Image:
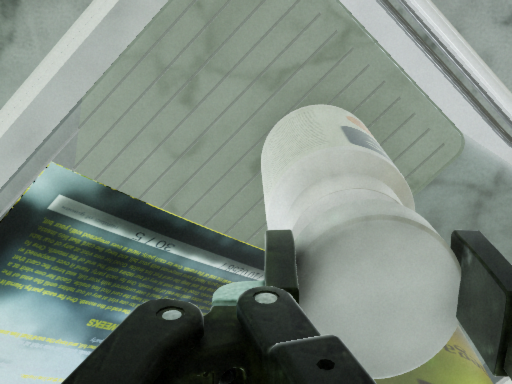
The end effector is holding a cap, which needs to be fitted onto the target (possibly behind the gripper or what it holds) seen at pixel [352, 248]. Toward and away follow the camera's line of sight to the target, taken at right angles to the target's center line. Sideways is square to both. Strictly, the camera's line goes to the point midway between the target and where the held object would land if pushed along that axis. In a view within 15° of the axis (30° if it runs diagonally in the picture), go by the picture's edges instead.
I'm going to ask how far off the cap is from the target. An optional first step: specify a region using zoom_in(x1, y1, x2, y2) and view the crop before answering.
zoom_in(140, 84, 440, 384)
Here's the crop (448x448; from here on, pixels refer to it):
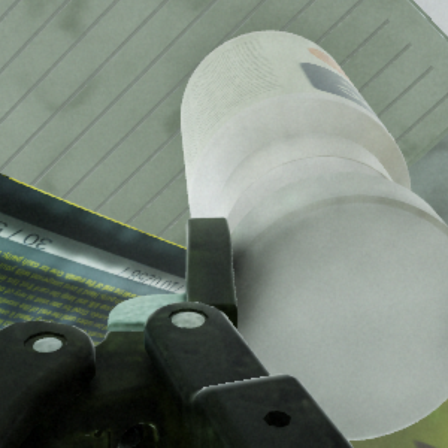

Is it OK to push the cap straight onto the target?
No. Swing the cap's rear end 6° farther from the camera, pivoting on its leading end. Then push it straight on.
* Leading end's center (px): (336, 289)
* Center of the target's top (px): (317, 246)
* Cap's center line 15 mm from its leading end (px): (351, 323)
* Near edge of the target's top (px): (283, 162)
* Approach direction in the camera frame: [-0.03, -0.36, 0.93]
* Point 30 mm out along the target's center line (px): (347, 320)
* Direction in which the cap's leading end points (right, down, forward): [0.00, -0.26, 0.97]
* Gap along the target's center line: 0.0188 m
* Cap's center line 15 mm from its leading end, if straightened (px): (353, 331)
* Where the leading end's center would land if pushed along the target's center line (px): (319, 245)
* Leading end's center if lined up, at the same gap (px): (334, 289)
